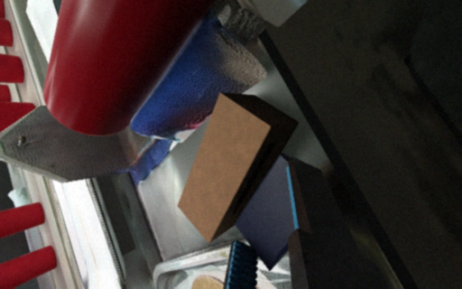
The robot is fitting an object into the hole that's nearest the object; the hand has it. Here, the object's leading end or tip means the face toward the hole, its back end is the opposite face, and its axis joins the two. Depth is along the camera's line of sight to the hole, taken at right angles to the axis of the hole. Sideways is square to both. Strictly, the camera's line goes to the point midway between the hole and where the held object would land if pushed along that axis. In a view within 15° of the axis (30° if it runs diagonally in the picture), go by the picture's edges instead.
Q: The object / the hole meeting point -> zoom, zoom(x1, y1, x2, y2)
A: zoom(190, 110, 330, 250)
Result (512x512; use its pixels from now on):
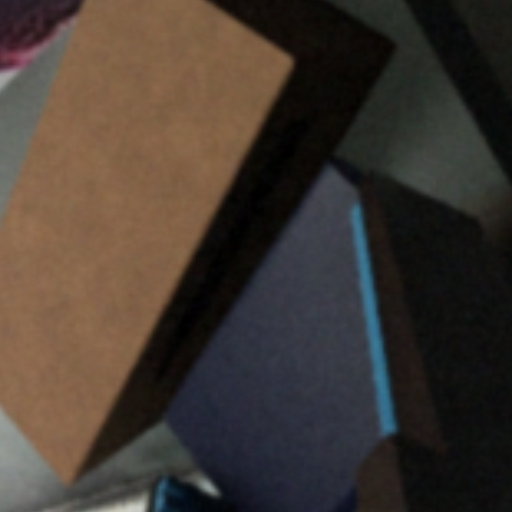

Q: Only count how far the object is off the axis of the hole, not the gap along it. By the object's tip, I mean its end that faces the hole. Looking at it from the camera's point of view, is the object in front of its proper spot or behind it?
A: front

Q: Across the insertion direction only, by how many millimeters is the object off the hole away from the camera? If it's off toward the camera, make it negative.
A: -8 mm

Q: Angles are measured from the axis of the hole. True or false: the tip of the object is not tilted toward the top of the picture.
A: False

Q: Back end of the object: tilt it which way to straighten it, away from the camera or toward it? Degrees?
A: Away from the camera, 4.9°
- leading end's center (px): (238, 299)
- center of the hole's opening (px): (220, 265)
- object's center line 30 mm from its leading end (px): (366, 442)
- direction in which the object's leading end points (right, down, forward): [-0.59, -0.61, 0.53]
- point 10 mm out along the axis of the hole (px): (261, 301)
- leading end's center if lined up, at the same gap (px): (255, 296)
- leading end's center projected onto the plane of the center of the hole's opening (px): (202, 267)
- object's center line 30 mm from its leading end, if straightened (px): (382, 427)
